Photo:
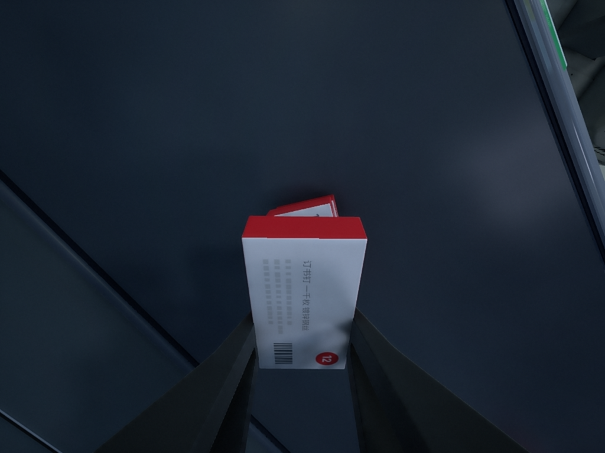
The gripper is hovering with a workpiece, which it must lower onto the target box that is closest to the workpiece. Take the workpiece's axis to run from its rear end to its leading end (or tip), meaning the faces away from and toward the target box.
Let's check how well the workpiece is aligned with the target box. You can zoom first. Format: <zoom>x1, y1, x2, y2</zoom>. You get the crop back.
<zoom>150, 110, 470, 430</zoom>
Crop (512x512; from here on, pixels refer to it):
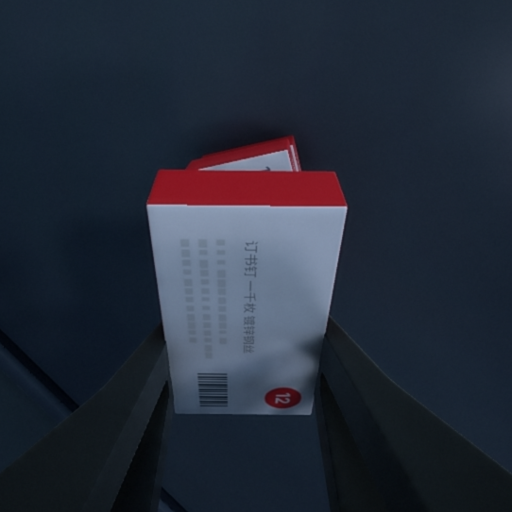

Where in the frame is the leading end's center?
(244, 287)

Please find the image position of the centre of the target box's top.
(259, 249)

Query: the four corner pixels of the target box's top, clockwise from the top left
(180, 172), (288, 147), (330, 319), (235, 332)

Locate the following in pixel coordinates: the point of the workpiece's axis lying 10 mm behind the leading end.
(244, 320)

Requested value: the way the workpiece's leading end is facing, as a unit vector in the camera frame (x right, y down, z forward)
[0.00, -0.53, 0.85]

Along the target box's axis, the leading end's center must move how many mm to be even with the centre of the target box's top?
42.5 mm

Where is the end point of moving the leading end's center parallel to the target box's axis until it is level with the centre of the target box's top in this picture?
(259, 213)

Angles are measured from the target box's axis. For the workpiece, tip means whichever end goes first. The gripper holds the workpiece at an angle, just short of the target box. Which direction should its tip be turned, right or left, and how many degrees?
Right, 8 degrees

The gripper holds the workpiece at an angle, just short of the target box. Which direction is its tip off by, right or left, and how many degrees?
Left, 8 degrees

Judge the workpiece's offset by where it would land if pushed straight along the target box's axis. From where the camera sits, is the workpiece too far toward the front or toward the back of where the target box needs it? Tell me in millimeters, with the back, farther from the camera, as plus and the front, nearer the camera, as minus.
-13.9 mm

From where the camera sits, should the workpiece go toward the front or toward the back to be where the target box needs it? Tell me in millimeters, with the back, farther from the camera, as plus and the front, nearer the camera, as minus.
+13.9 mm

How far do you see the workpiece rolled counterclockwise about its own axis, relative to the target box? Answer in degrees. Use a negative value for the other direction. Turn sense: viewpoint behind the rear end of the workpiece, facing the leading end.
-17

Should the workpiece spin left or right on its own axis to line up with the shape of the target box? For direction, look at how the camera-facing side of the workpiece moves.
left

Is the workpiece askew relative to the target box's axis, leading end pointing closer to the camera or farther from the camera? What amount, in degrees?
9° closer

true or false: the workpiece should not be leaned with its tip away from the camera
false
